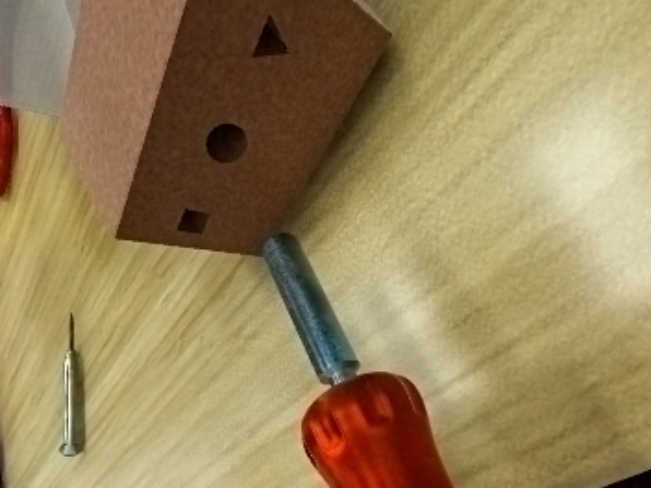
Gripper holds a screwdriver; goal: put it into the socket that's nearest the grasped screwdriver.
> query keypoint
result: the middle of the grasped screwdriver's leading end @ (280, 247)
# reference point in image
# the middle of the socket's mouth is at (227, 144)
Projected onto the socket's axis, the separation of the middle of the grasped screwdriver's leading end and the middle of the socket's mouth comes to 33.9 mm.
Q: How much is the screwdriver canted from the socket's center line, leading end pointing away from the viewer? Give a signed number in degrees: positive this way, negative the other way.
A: 5

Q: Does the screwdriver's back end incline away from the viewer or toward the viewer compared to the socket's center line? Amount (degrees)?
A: Toward, 5°

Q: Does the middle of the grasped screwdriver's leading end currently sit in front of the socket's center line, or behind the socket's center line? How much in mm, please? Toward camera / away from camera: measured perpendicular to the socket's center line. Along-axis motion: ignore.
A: Behind, 3 mm

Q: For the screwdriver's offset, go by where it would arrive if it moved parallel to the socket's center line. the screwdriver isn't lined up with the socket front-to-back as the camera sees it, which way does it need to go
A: forward, toward the camera

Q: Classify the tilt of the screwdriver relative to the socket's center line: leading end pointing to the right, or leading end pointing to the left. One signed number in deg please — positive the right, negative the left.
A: 6

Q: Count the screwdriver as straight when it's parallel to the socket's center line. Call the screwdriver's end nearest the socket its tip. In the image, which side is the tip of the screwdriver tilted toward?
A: Right
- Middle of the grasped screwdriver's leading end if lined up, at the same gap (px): (286, 234)
